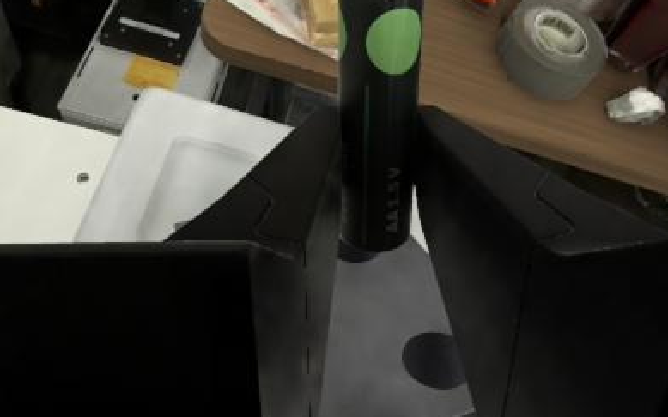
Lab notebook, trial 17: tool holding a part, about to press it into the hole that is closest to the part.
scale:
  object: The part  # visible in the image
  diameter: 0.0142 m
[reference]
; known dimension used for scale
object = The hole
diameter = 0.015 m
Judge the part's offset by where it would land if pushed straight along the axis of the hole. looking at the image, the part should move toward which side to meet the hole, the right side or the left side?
the right side
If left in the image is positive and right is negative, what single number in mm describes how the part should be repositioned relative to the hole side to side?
-14 mm
